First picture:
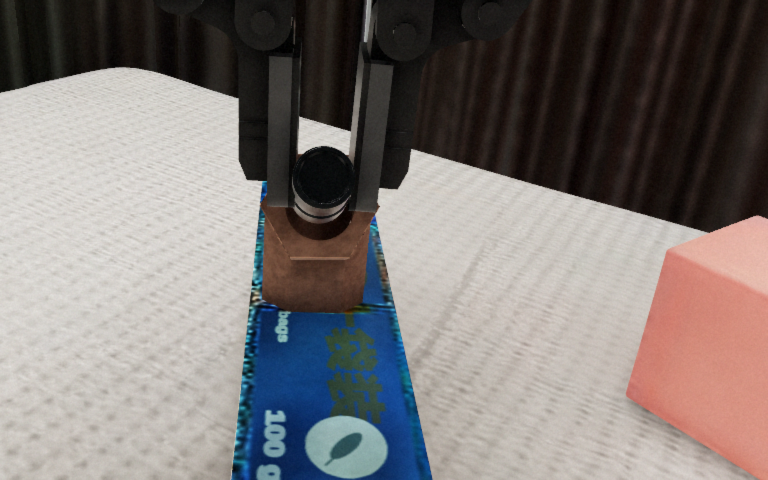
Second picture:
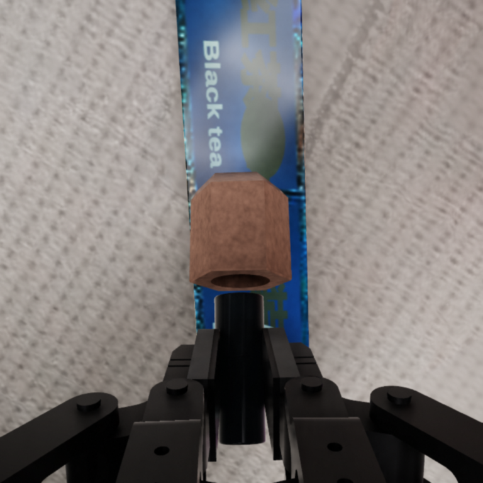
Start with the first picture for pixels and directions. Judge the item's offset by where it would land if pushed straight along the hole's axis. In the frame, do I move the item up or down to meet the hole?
down
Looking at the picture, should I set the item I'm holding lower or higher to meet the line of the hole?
lower
